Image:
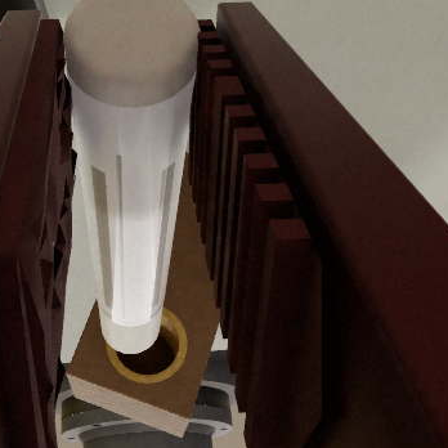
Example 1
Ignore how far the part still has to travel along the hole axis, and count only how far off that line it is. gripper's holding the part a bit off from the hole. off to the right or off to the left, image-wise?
to the left
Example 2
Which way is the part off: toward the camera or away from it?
Toward the camera, 2.7 mm.
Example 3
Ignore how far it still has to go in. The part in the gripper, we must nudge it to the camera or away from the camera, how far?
Away from the camera, 2.7 mm.
